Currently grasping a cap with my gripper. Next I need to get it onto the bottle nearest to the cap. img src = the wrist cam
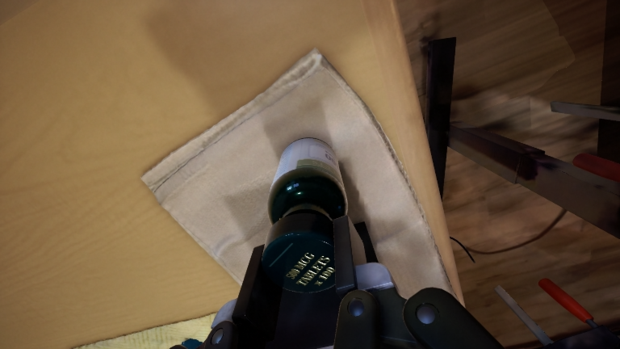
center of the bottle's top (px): x=306, y=234
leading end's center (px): x=305, y=243
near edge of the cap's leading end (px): x=307, y=212
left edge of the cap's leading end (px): x=266, y=241
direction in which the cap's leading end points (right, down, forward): [0.02, -0.49, 0.87]
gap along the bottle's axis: 5.5 mm

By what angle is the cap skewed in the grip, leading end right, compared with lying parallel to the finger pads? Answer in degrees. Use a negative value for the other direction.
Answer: -2.1

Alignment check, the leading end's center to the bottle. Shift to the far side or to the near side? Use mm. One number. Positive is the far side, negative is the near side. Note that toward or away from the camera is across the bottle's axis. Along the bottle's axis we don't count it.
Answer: -1.7

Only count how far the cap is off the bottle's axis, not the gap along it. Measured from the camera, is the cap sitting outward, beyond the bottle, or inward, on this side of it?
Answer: Outward

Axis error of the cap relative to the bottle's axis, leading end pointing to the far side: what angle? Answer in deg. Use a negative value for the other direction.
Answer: -5.7

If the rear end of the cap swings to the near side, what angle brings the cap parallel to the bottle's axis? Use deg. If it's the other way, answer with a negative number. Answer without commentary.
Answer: 5.7
